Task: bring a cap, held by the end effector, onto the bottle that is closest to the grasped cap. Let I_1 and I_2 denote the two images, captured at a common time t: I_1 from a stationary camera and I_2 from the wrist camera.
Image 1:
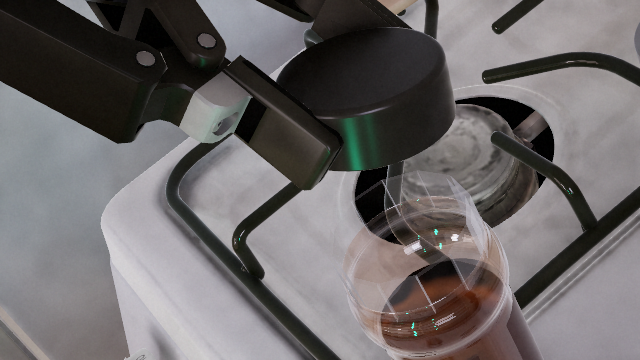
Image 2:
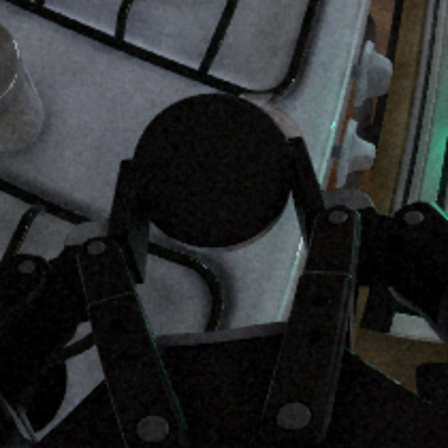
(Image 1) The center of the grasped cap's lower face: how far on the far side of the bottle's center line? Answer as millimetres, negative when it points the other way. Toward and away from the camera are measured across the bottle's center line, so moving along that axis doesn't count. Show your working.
Image 1: leading end at [371, 123], bottle at [397, 226]
Image 2: leading end at [215, 179], bottle at [262, 146]
Let g be the gap along the axis, d the offset away from image 1's camera, and s the offset to the right in image 1
s ≈ 7.0 mm
In image 1 it looks 30.1 mm out along the axis: 0.75 g + 0.66 d - 0.01 s = 30.1
In image 2 it looks -19.0 mm out along the axis: 0.32 g - 0.93 d - 0.19 s = -19.0
Solving: g = 18.0 mm, d = 25.2 mm
=> 25.2

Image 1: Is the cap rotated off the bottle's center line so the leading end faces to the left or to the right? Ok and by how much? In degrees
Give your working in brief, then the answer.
Leading end at [371, 123]
10 mm back along its center line: [364, 93]
If it were straight, that would be at [358, 98]
The difference has a component of 7.3 px to the right
At about 3.5 px/mm, that's 7.3 / 3.5 = 2.1 mm
Its back end leans asin(2.1 / 10) = 12° that way, so its leading end points to the left
=> 12° left

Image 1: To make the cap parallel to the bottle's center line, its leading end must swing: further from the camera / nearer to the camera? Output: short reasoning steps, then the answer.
If it were straight, the cap would be seen about 54° from end-on
It's seen about 60° from end-on
Its back end leans 60 - 54 = 6° further from the camera, so its leading end points nearer to the camera
=> further
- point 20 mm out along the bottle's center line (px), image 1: [371, 177]
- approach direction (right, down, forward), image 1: [0.40, 0.69, 0.61]
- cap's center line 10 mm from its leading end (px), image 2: [213, 173]
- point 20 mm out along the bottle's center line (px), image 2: [276, 134]
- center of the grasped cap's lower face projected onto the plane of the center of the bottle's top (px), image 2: [207, 187]
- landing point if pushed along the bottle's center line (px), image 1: [393, 165]

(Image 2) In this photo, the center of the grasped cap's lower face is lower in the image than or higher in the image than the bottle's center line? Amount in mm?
16.1 mm lower
